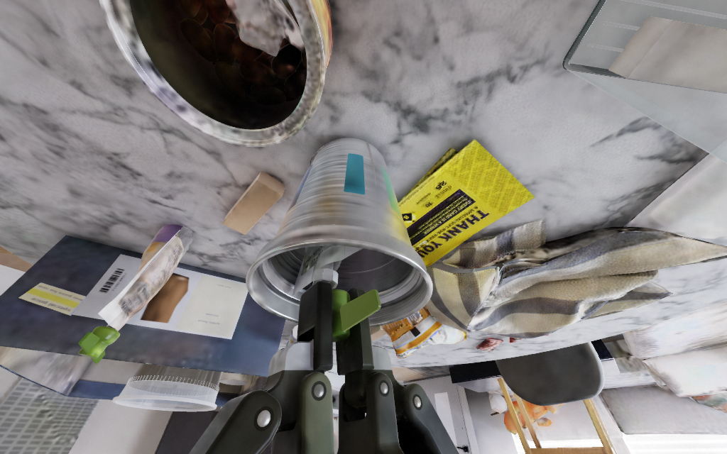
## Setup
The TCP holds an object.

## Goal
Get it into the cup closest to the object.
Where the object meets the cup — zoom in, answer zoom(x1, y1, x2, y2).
zoom(100, 104, 450, 454)
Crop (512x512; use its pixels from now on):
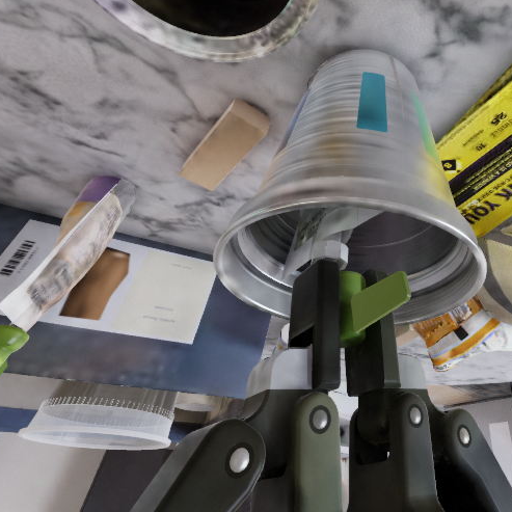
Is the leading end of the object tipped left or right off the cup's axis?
left
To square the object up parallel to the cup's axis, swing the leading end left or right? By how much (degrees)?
right, 10°
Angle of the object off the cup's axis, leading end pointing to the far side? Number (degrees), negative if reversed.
-2
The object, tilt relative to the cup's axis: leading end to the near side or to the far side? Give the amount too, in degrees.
near side, 2°
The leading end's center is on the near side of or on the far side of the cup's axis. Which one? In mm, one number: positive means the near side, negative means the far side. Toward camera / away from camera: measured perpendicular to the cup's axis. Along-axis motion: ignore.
5.7
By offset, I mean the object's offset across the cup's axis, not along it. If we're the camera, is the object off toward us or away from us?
toward us
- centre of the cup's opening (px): (352, 281)
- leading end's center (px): (339, 278)
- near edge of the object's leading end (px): (340, 267)
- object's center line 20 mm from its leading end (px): (345, 336)
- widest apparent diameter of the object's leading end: 49 px
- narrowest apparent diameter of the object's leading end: 21 px
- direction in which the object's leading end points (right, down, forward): [-0.17, -0.76, 0.63]
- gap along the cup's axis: 2.1 mm
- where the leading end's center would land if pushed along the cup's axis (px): (340, 273)
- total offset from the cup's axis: 7.5 mm
